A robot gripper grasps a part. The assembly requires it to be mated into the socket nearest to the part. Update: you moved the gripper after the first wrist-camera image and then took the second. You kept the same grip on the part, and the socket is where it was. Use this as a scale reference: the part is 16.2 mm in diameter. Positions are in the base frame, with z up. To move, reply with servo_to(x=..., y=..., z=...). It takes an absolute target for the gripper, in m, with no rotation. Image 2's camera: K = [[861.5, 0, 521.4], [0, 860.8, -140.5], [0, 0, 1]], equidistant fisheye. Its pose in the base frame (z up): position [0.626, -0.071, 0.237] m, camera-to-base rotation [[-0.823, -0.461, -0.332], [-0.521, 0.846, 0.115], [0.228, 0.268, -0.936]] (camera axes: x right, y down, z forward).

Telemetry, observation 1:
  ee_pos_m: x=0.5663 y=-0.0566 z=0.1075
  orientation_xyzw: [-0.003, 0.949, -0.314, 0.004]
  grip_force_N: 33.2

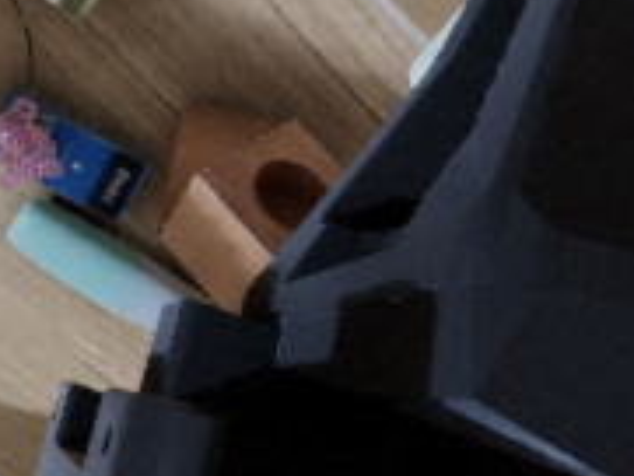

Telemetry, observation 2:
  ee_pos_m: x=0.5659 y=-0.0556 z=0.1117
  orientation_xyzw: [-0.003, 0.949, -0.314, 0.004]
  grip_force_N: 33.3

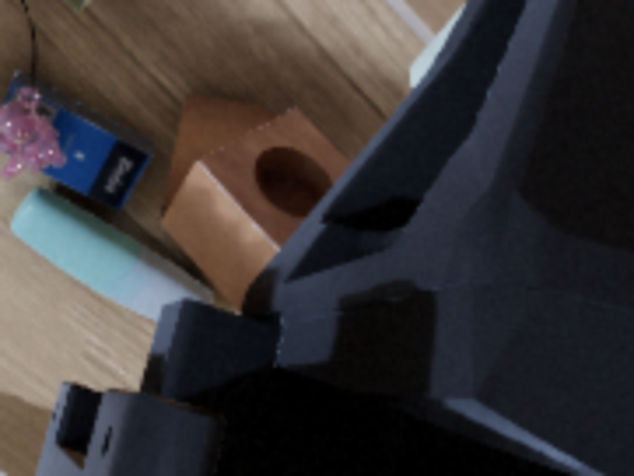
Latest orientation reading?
[-0.003, 0.949, -0.314, 0.004]

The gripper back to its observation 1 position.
servo_to(x=0.5663, y=-0.0566, z=0.1075)

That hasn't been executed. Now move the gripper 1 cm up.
servo_to(x=0.5659, y=-0.0556, z=0.1217)
